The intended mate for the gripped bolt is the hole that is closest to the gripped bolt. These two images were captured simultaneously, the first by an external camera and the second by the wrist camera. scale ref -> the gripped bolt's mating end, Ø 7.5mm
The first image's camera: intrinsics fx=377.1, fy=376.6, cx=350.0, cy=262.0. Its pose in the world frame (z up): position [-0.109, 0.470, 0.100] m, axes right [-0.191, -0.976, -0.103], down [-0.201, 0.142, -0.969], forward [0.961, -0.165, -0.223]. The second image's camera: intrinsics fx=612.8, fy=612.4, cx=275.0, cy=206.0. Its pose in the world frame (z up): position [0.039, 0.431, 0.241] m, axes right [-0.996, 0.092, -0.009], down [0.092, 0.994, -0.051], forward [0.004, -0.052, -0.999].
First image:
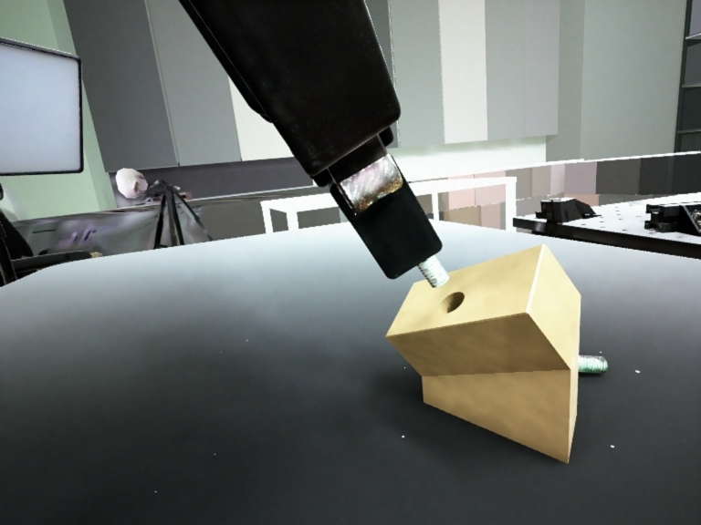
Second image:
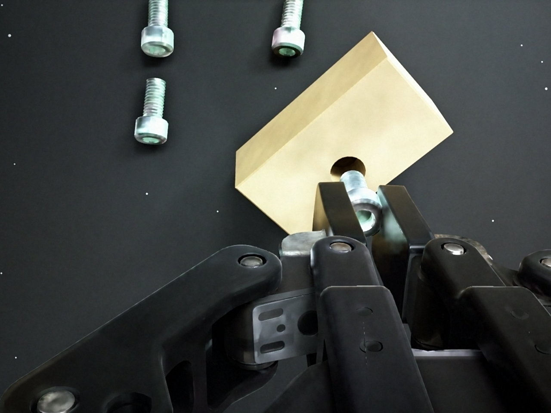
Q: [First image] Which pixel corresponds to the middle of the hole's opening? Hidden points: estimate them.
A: [451, 302]

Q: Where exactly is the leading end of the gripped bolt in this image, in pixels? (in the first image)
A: [440, 281]

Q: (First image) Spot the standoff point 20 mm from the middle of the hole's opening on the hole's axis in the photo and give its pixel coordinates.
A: [419, 264]

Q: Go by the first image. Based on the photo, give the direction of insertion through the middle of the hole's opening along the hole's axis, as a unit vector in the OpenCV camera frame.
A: [0.64, 0.72, 0.27]

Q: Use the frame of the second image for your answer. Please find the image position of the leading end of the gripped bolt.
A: [352, 181]

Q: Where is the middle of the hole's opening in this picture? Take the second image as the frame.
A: [347, 172]

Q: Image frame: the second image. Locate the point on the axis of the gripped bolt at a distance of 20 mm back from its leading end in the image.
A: [360, 213]

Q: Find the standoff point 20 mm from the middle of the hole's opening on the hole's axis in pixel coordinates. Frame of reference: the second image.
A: [357, 205]

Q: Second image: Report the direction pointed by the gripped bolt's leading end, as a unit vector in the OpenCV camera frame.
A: [-0.01, -0.46, 0.89]

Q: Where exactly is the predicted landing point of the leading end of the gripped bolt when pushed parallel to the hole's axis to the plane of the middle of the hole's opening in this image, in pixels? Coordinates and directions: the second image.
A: [347, 166]

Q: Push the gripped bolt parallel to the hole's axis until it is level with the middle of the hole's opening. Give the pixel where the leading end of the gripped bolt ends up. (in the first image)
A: [455, 299]

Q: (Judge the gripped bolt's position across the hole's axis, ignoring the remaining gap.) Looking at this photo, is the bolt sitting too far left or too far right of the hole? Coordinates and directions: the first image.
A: It's sitting too far right.

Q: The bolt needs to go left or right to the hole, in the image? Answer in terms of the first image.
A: Left

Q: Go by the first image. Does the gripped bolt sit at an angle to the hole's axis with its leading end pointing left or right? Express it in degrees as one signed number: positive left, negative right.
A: 4.1

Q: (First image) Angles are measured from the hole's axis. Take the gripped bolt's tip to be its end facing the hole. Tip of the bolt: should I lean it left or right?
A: Right.
